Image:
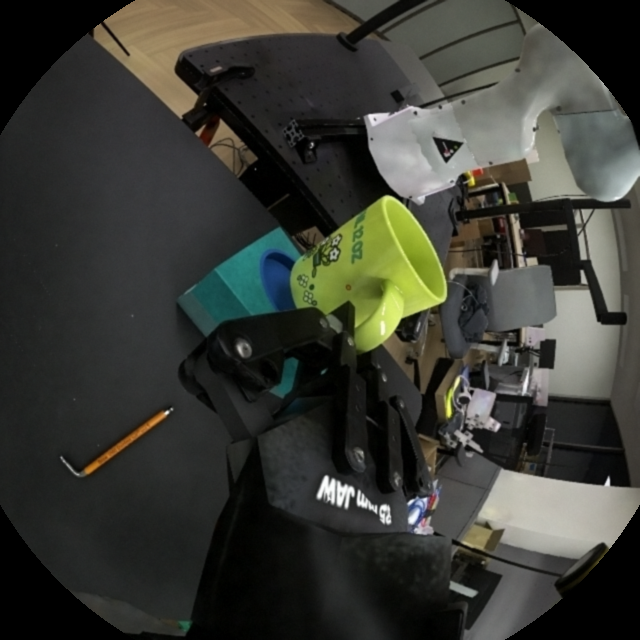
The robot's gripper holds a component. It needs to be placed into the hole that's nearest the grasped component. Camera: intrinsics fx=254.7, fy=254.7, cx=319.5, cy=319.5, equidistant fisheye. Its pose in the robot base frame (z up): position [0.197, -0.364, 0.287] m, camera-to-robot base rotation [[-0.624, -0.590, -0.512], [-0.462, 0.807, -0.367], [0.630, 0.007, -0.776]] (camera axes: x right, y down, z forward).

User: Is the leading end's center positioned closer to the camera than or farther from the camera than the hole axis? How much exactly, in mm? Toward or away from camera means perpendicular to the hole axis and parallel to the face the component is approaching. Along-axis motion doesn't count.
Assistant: 0.3 mm farther
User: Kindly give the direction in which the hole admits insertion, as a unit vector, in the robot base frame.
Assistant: [0.05, 0.55, -0.83]
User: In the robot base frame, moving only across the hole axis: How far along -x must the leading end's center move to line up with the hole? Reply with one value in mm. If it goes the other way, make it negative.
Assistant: -15.8
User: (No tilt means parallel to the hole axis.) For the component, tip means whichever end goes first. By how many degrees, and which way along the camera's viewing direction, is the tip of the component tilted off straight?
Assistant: 16.5° away from the camera
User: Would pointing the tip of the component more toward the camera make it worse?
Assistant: No
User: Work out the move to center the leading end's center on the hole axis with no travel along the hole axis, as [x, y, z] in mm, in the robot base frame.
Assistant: [15.8, -7.5, -4.1]
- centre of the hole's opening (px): (296, 291)
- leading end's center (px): (326, 296)
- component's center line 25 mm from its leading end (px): (347, 285)
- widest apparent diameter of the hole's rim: 92 px
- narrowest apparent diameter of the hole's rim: 42 px
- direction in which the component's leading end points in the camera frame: [-0.67, 0.33, 0.66]
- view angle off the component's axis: 52.4°
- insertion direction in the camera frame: [-0.81, 0.41, 0.42]
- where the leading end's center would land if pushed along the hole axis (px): (305, 308)
